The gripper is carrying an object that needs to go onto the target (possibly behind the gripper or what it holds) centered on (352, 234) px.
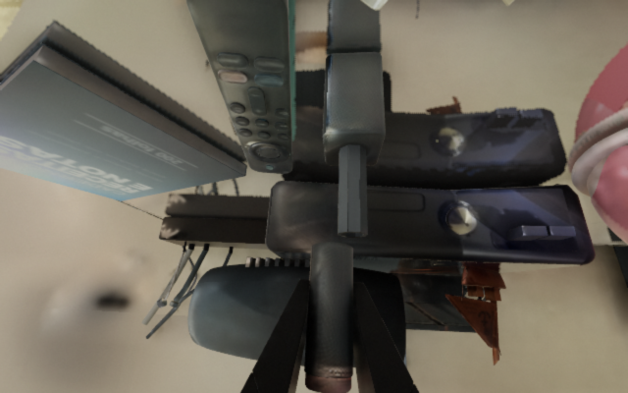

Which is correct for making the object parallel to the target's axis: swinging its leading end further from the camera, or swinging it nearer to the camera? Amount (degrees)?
9° nearer

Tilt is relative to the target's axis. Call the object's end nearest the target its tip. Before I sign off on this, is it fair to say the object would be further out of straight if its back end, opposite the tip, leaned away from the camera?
No

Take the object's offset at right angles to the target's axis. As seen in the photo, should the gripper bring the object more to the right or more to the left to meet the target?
It should bring it more to the right.

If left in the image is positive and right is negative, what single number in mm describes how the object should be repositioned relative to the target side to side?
-8 mm

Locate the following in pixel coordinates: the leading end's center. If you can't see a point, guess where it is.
x=332, y=248

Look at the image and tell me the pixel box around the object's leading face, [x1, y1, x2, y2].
[311, 241, 353, 254]

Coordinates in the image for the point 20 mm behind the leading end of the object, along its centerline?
x=330, y=300

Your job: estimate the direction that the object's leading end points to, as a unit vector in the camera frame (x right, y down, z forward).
[0.06, -0.88, 0.47]

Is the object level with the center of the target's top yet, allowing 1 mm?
no

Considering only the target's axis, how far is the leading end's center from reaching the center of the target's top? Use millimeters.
6 mm

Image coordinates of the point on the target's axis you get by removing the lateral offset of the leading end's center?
x=352, y=249

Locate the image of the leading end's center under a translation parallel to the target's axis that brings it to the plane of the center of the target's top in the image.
x=332, y=233
